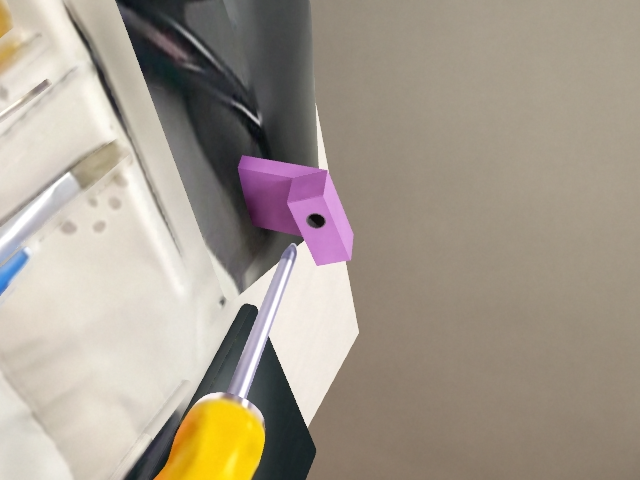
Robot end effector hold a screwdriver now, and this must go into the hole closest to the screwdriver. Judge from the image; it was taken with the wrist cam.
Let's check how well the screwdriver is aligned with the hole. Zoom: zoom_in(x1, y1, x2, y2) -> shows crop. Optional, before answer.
zoom_in(240, 190, 380, 330)
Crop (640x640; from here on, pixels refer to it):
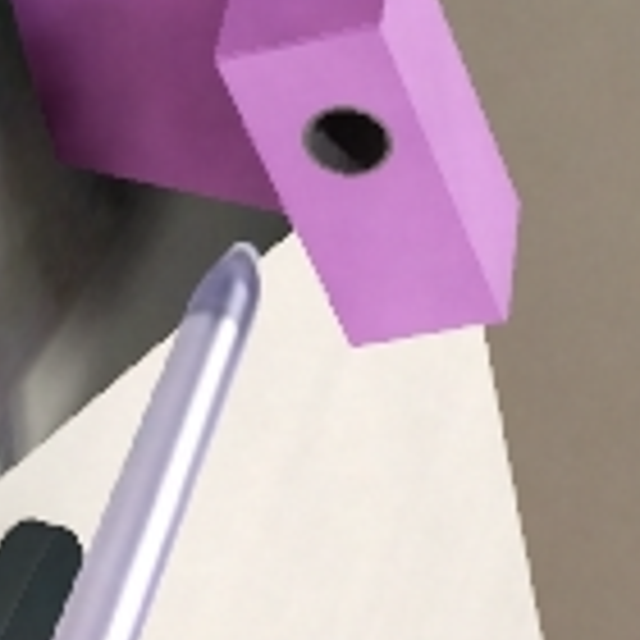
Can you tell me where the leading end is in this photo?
[245, 253]
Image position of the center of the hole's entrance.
[347, 141]
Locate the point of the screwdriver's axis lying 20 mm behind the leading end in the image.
[189, 397]
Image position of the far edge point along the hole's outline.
[341, 171]
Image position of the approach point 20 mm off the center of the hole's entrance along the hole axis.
[318, 307]
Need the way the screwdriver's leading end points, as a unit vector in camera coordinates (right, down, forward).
[0.17, -0.52, 0.83]
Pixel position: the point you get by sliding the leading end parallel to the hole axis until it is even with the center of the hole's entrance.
[266, 150]
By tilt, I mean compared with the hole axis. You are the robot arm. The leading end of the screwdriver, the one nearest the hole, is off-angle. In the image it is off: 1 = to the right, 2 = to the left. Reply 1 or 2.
1
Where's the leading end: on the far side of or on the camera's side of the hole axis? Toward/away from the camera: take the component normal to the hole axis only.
far side
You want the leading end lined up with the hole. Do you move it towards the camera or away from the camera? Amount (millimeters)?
3 mm towards
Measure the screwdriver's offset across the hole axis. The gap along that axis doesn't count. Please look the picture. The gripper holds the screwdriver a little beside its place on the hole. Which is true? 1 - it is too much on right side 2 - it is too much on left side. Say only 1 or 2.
2
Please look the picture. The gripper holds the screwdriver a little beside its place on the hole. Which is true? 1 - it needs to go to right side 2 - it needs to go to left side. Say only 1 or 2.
1
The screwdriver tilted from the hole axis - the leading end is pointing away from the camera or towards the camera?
away
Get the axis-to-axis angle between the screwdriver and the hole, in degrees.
10
